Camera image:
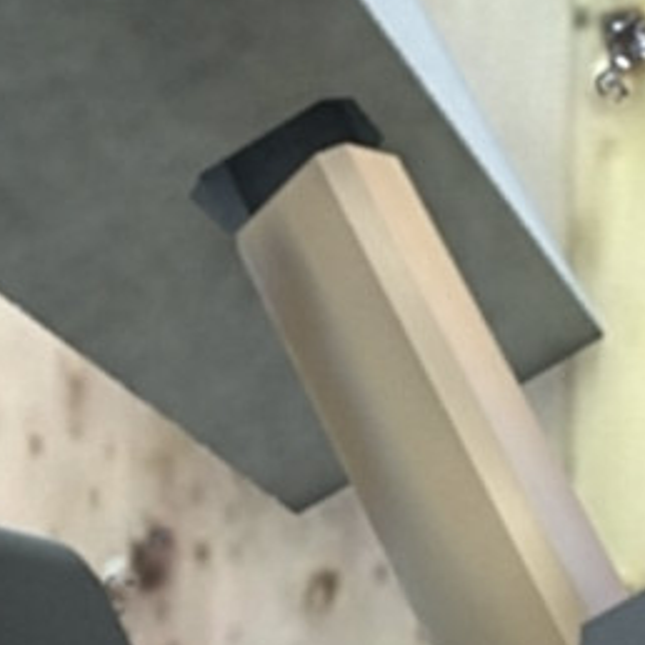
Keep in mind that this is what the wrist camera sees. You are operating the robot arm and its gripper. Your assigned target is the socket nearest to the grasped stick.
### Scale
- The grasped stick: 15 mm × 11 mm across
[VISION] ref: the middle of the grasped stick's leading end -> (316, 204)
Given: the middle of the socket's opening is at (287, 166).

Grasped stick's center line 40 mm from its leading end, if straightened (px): (504, 579)
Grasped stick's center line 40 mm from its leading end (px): (507, 579)

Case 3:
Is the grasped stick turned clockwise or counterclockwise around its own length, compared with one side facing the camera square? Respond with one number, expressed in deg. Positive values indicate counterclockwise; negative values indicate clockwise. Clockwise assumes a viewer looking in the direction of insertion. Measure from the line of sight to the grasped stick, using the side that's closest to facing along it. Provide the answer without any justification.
32

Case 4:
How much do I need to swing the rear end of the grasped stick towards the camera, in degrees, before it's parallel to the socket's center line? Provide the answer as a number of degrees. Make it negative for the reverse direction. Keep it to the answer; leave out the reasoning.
0

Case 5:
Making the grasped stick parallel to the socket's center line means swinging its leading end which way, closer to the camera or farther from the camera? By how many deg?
0°

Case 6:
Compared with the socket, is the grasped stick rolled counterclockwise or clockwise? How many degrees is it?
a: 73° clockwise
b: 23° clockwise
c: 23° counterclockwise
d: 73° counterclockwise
c

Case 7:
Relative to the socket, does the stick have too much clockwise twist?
No.
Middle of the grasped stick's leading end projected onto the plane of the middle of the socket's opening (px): (286, 143)
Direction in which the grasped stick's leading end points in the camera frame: [-0.39, -0.82, 0.42]
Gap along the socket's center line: 7.2 mm

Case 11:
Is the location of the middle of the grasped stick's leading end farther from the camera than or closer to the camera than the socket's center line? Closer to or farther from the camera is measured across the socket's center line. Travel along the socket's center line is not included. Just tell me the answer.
Closer

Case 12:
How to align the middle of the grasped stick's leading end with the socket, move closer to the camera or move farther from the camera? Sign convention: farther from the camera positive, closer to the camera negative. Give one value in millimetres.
3.7
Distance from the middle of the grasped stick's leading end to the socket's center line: 3.8 mm
